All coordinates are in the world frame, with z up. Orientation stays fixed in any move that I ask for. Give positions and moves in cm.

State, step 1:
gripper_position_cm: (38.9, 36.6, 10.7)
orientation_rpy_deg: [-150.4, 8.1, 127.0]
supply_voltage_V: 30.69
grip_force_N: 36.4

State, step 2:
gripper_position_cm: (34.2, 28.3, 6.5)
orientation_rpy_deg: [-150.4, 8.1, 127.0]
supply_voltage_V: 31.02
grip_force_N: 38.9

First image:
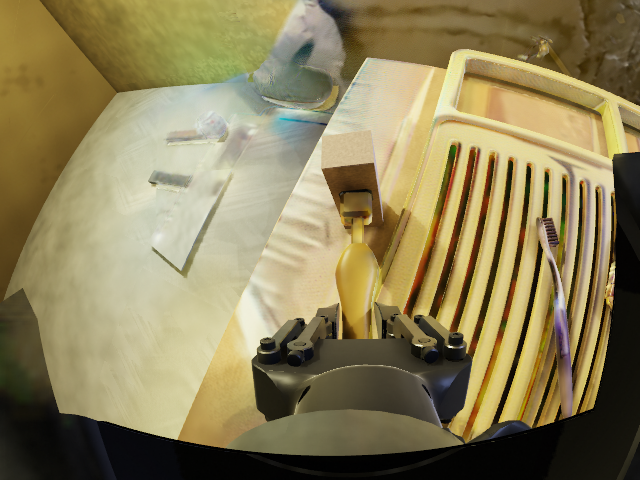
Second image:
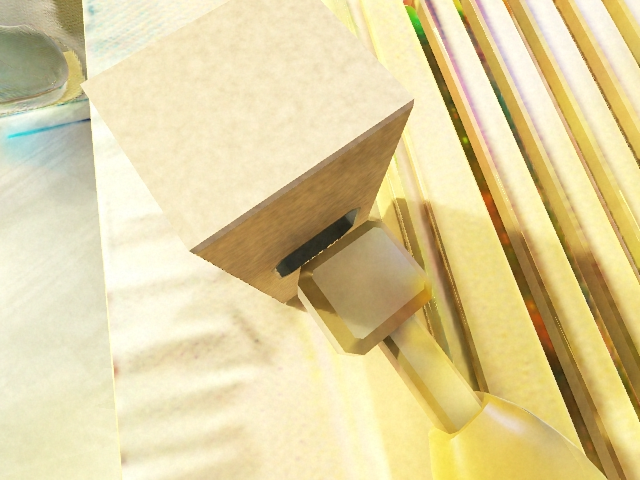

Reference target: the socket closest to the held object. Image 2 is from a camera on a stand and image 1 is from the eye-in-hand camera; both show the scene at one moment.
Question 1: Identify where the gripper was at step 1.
(38.9, 36.6, 10.7)
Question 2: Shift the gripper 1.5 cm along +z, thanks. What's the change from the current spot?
(0.0, 0.0, 1.5)
